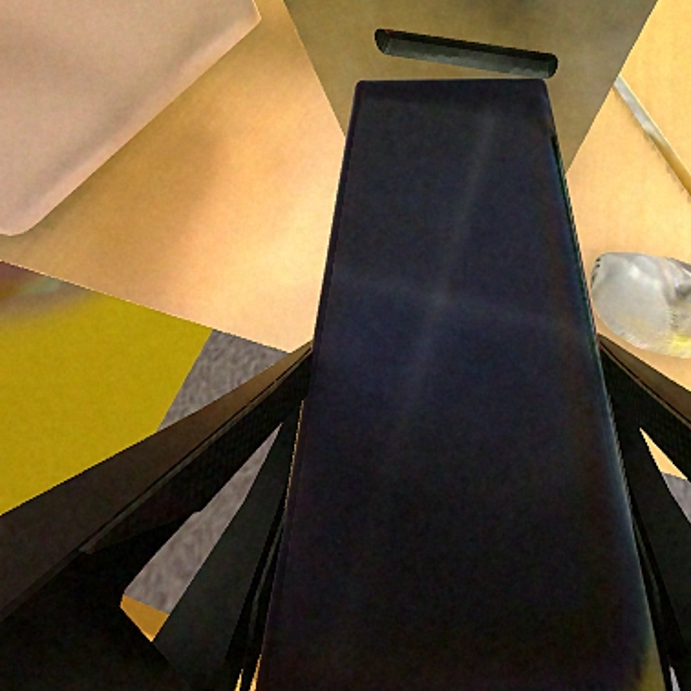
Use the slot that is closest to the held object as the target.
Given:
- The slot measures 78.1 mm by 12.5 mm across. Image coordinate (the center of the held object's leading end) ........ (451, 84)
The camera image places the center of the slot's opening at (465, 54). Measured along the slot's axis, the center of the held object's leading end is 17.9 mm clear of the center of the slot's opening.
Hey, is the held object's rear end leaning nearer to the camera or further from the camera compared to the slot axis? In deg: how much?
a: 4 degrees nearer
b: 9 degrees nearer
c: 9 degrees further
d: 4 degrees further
a
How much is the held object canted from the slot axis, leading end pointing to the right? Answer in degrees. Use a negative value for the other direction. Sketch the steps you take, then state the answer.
Leading end at (451, 84)
50 mm back along its center line: (453, 190)
If it were straight, that would be at (422, 189)
The difference has a component of 29.8 px to the right
At about 2.99 px/mm, that's 29.8 / 2.99 = 10.0 mm
Its rear end leans asin(10.0 / 50) = 12° that way, so its leading end points to the left
So: -12
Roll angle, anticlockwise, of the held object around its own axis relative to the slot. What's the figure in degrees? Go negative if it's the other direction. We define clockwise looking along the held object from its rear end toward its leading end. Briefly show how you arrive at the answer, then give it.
Across its leading end, its midline runs from (359, 85) to (542, 83)
Matched to the slot, that would run from (358, 84) to (542, 85)
So it's rolled about 1° anticlockwise
So: +1
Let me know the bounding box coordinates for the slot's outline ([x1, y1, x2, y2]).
[375, 29, 557, 78]
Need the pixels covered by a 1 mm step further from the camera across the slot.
2.0
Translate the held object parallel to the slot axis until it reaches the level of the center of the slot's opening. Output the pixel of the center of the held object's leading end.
(459, 54)
